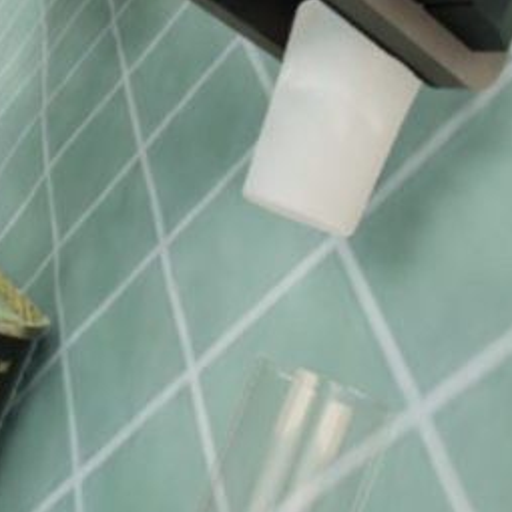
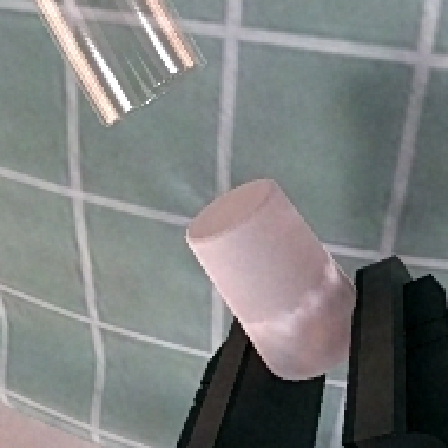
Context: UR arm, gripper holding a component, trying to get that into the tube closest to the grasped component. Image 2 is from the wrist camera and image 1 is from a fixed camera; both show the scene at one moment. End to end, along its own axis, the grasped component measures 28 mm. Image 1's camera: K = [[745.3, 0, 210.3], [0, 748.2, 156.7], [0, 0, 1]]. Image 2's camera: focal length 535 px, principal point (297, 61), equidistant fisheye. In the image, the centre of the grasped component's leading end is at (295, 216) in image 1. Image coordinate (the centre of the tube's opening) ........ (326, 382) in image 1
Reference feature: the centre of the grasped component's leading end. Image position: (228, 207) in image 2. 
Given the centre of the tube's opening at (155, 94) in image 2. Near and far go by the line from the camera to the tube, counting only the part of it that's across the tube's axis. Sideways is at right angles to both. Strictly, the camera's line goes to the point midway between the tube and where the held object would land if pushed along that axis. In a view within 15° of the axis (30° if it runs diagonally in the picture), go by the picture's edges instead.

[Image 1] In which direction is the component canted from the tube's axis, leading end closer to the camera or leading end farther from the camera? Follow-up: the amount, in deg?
0 degrees
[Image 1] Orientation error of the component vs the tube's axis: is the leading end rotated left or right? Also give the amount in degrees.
right, 1 degree
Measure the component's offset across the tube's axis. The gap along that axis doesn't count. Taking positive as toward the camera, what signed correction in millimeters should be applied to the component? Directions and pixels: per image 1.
-2.4 mm
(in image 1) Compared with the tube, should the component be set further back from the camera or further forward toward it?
Further back
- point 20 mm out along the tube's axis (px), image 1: (380, 242)
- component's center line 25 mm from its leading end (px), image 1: (358, 48)
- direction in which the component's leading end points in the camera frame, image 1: [-0.37, 0.92, -0.10]
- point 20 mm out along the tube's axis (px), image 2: (218, 194)
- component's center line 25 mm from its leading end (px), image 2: (311, 325)
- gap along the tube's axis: 18.7 mm
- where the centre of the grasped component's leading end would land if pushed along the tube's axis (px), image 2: (160, 100)
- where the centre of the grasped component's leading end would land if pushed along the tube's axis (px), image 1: (242, 347)
